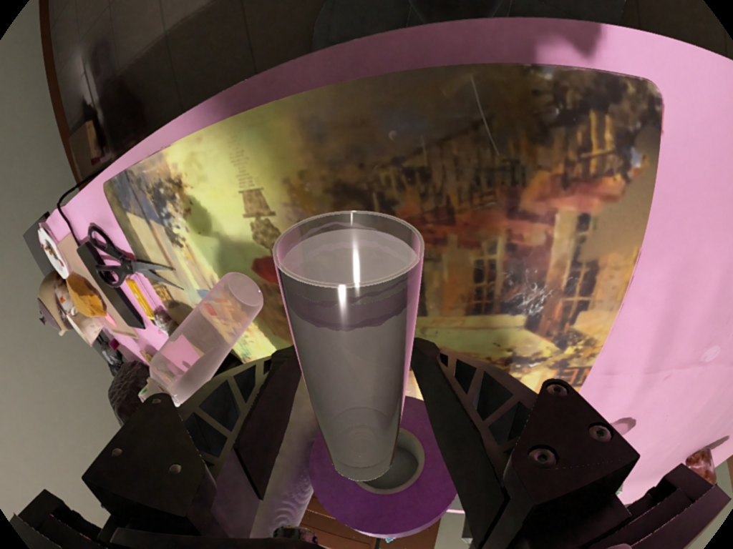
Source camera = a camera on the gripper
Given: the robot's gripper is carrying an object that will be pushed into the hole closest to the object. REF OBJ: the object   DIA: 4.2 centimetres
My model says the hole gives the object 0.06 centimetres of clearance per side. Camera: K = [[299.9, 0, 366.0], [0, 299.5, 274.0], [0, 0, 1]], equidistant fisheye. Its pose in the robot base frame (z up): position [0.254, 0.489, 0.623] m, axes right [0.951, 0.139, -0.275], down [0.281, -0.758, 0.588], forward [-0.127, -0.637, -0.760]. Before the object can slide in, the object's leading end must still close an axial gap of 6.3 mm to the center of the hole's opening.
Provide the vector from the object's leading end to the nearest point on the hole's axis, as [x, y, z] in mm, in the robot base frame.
[14.4, 4.5, -0.1]
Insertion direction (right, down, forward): [0.15, 0.81, 0.57]
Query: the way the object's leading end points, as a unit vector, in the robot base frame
[0.17, -0.98, 0.04]
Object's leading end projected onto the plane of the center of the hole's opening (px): (363, 454)
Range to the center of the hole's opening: 20.6 cm
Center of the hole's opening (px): (385, 458)
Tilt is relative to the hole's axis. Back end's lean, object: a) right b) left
a
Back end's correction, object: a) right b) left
b
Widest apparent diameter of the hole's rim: 67 px
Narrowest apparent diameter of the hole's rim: 59 px
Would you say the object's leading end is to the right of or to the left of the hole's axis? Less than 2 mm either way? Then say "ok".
Left
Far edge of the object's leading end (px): (352, 424)
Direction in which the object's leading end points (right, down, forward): [0.01, 0.82, 0.58]
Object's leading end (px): (362, 451)
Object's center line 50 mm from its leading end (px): (359, 417)
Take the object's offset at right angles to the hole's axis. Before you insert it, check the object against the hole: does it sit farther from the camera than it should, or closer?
Farther
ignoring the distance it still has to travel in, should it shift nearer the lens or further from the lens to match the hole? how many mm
nearer the lens, 8.7 mm
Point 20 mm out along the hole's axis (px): (382, 448)
